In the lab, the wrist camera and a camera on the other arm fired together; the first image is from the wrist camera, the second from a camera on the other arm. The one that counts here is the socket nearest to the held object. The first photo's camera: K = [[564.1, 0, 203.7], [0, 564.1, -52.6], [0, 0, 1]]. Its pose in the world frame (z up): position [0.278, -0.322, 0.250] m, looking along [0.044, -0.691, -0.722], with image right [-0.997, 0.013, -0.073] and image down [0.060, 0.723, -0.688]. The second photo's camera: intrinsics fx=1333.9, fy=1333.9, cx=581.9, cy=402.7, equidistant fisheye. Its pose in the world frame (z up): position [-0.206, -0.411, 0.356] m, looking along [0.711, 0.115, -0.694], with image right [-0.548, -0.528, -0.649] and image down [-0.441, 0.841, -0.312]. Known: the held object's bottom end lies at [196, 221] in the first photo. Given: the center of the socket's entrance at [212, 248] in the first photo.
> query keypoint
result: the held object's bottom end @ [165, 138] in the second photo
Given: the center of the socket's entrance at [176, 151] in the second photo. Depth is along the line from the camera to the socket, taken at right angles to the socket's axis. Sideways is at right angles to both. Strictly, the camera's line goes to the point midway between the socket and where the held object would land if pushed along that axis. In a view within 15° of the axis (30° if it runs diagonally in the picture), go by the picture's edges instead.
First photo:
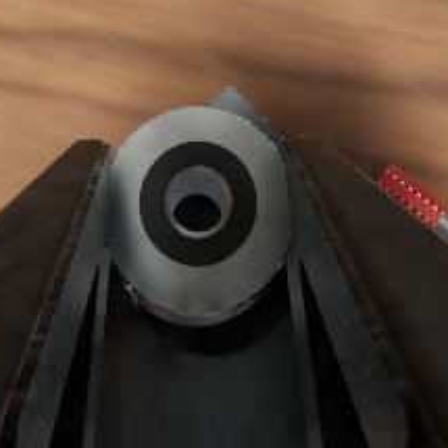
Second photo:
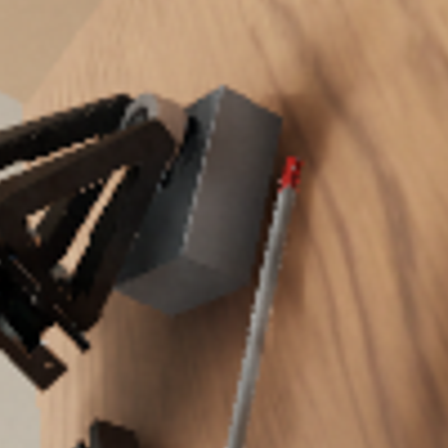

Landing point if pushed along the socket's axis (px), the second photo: [178, 145]

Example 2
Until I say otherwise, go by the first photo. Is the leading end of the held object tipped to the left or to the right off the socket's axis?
Left

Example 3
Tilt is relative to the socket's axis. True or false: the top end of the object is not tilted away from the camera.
True

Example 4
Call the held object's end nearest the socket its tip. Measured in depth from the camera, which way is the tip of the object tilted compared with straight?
Away from the camera

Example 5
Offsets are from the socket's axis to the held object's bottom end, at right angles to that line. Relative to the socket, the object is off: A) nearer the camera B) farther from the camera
B
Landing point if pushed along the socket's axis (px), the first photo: [199, 233]
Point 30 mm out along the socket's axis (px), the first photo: [198, 182]
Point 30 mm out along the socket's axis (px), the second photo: [114, 120]

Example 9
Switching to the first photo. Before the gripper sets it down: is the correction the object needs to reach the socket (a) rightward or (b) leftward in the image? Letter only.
a
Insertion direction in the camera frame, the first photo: [0.07, 0.69, 0.72]
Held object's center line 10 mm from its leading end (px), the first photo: [197, 206]
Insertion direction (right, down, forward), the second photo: [0.65, 0.31, 0.69]

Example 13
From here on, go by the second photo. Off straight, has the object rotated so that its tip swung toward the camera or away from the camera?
Away from the camera

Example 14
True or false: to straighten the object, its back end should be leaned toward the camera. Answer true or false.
false

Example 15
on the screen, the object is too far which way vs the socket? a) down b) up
b
